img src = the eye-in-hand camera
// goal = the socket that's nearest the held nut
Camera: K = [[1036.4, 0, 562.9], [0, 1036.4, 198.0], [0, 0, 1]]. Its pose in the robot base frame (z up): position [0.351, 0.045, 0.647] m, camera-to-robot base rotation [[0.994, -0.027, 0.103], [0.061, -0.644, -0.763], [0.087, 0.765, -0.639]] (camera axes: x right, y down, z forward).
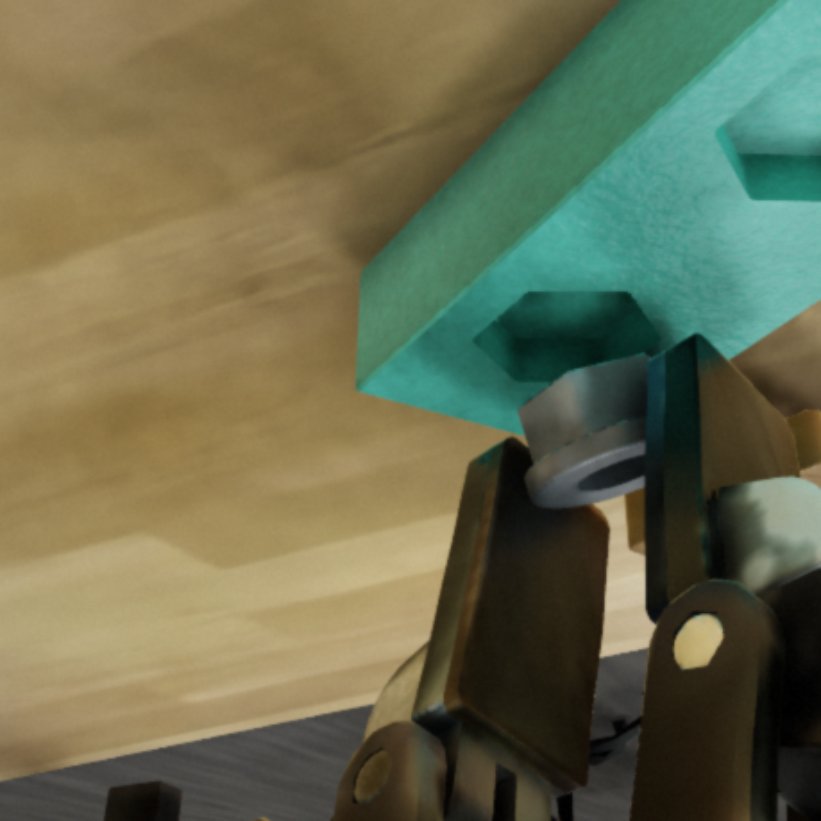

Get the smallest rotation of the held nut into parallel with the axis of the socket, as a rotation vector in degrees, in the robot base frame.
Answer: [-9, -13, 0]
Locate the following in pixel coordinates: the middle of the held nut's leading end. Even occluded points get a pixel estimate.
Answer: (593, 389)
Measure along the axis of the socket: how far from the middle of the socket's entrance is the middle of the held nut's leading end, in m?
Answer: 0.0044 m
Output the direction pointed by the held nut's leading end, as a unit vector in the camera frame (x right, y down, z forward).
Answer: [-0.30, -0.83, 0.48]
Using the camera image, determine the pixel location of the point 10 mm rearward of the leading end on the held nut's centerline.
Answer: (617, 460)
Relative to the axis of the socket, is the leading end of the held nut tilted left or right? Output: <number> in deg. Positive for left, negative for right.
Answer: 12
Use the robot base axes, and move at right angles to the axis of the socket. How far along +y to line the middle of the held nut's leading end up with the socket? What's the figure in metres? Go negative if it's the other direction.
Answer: 0.0053
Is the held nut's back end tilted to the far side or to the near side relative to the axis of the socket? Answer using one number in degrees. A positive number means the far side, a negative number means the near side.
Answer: 11
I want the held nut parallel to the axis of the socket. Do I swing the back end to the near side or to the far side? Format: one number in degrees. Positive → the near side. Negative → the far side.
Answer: 11
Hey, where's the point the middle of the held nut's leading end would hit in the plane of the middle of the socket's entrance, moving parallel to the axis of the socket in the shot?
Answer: (589, 360)
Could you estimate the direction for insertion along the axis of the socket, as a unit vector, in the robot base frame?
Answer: [0.00, 0.00, -1.00]
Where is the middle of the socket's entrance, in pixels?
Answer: (568, 339)
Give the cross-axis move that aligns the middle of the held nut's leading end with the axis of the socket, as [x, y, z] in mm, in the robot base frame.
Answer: [-3.2, 5.3, 0.0]
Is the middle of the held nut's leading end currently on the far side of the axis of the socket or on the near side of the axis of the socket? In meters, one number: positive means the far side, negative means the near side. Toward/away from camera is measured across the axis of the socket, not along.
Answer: 0.0057
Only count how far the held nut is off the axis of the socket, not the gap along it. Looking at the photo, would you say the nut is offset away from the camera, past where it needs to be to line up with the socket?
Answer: Yes
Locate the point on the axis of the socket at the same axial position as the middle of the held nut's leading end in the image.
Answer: (571, 369)
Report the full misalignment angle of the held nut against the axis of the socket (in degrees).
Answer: 16
